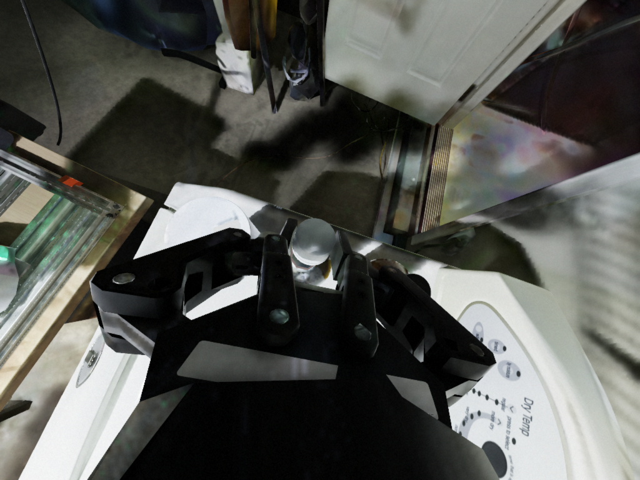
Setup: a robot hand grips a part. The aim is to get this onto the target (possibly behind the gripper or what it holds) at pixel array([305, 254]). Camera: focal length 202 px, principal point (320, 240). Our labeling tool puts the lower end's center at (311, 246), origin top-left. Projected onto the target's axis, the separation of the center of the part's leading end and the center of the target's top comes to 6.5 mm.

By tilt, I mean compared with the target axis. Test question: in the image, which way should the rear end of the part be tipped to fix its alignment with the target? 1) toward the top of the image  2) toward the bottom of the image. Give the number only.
2

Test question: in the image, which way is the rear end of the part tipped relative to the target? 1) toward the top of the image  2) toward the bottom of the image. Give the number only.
1

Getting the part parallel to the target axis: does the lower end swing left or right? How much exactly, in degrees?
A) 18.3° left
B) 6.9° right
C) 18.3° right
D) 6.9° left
B

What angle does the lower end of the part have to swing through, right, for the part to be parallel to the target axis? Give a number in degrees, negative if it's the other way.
6.9

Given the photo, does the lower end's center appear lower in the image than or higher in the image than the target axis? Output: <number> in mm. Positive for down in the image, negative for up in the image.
-5

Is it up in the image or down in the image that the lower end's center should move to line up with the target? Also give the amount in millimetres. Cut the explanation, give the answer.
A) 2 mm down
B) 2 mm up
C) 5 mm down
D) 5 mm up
C

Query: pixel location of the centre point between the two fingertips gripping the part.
(314, 235)

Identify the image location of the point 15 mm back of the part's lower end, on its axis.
(315, 238)

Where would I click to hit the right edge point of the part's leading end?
(330, 248)

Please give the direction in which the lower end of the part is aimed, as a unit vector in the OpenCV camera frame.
[-0.23, 0.42, 0.88]

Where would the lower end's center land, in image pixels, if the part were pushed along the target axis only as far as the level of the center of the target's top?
(310, 248)

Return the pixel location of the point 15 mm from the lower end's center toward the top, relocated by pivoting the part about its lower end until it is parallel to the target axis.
(312, 243)

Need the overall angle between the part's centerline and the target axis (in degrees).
15.9
